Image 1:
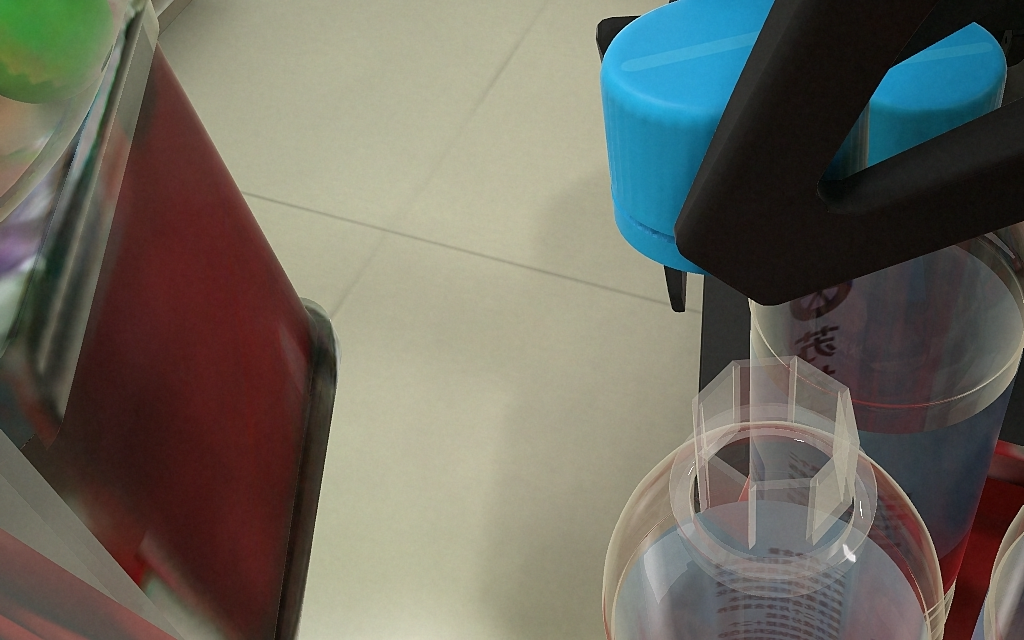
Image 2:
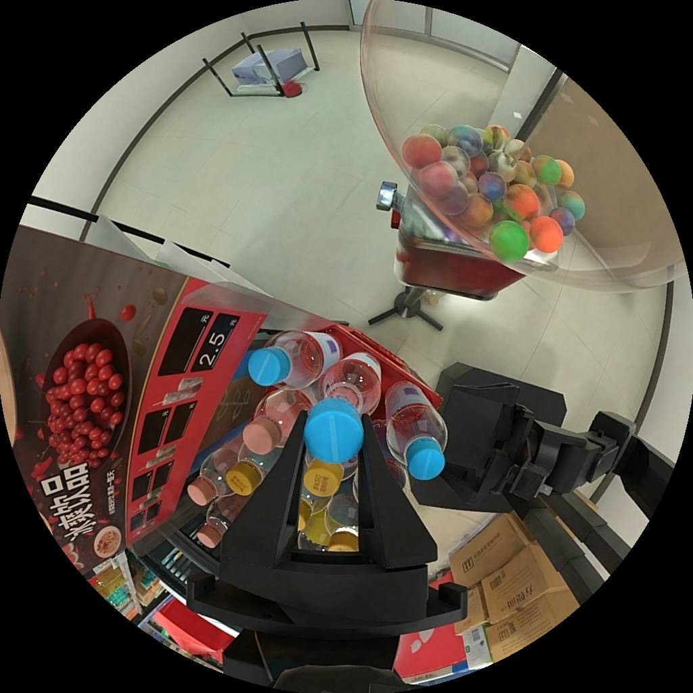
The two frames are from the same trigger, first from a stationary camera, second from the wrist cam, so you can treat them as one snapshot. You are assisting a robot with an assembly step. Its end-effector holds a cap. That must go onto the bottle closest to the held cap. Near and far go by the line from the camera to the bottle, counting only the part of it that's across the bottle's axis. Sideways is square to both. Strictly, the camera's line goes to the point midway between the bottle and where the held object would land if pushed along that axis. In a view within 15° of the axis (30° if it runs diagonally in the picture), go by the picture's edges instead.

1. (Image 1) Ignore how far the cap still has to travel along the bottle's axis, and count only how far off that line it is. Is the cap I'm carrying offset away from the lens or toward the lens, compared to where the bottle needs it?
It's offset away from the lens.

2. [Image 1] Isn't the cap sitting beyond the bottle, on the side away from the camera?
Yes

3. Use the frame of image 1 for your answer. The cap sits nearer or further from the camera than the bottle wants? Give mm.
Further, 3.2 mm.

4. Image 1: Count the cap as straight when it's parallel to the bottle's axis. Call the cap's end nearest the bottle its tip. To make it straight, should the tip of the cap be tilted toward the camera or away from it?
The tip should be tilted 11° away from the camera.

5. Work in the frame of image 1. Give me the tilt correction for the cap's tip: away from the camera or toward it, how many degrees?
Away from the camera, 11°

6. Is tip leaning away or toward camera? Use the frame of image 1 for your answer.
toward

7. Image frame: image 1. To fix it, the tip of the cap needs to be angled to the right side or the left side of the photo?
It needs to be angled to the left side.

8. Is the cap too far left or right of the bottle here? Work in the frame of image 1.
left

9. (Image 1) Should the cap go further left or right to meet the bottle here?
right
